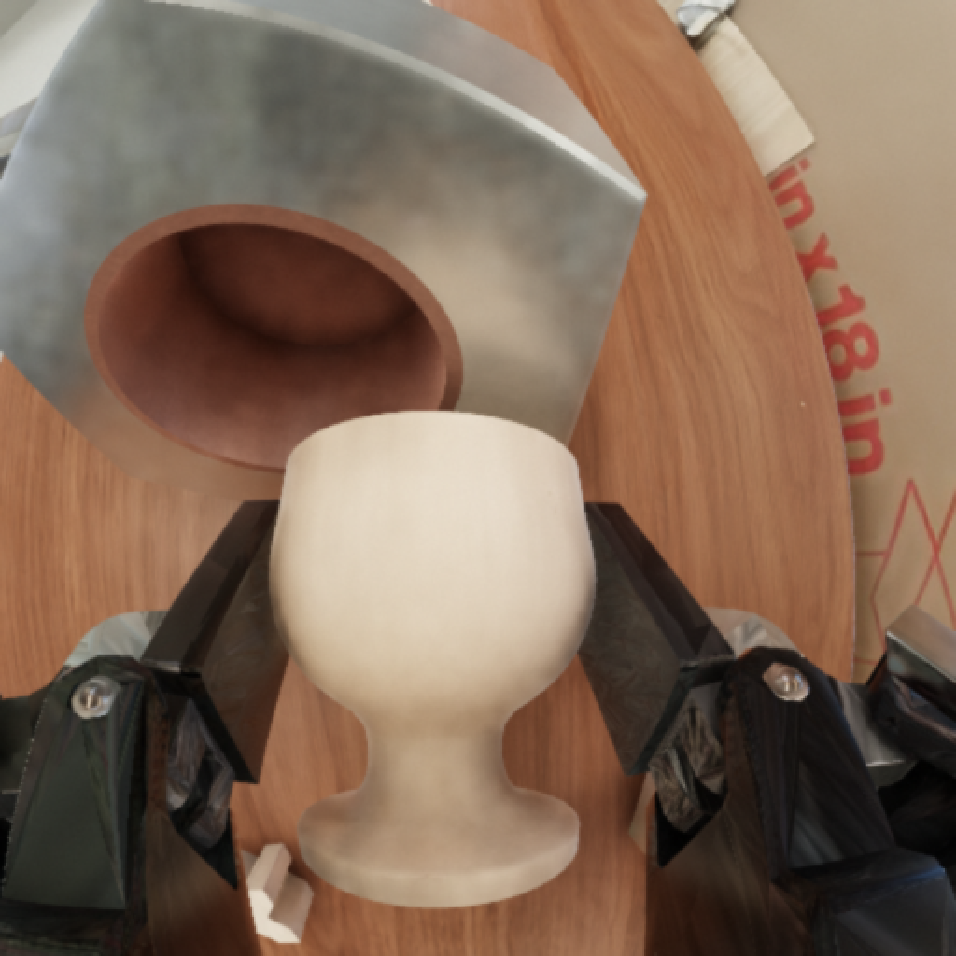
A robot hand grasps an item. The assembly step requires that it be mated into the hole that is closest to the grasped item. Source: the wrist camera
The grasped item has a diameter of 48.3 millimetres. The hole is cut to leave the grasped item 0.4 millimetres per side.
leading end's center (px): [432, 480]
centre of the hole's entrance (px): [262, 380]
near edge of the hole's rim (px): [250, 223]
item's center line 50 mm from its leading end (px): [436, 801]
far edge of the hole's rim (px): [276, 467]
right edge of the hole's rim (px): [441, 401]
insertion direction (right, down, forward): [-0.04, -0.89, 0.46]
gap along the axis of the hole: 4.4 mm
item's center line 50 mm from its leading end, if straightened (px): [437, 810]
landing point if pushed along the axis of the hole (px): [432, 456]
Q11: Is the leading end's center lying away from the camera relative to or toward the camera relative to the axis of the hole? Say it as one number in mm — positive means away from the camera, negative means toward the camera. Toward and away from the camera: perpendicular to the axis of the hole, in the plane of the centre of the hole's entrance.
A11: +14.9
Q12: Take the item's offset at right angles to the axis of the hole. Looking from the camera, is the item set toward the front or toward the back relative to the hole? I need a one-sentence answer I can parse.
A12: It is set toward the back.
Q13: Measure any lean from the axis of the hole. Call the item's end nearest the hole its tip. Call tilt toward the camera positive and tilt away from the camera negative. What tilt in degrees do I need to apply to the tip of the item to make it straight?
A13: -6.2°
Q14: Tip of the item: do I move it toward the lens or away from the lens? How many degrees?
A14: Away from the lens, 6.2°
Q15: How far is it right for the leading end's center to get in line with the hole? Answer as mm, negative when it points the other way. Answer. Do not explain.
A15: -26.6
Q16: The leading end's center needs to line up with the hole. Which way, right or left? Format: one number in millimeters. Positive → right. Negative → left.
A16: -26.6
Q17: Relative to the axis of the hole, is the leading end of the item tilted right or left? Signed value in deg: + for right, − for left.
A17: -1.2
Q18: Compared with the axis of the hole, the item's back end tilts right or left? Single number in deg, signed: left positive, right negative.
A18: -1.2
